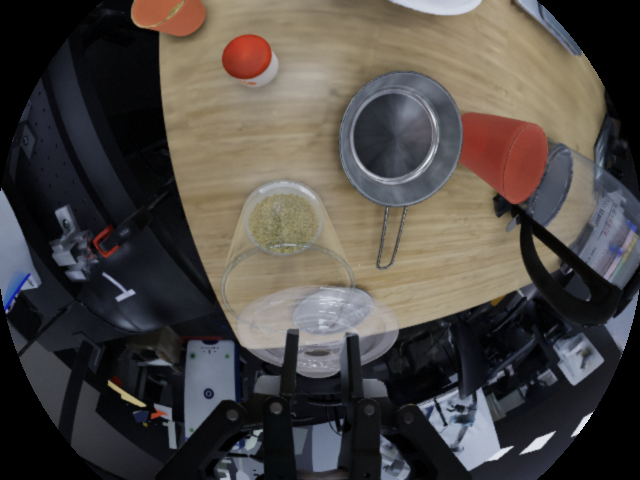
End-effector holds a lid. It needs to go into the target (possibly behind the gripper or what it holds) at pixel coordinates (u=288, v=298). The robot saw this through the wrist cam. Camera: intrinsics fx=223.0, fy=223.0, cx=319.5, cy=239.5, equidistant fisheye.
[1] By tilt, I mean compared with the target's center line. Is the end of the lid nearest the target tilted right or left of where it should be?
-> right
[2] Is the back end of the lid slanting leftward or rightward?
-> It slants leftward.
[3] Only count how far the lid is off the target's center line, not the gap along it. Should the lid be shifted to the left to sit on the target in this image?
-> Yes
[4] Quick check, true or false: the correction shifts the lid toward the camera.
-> True
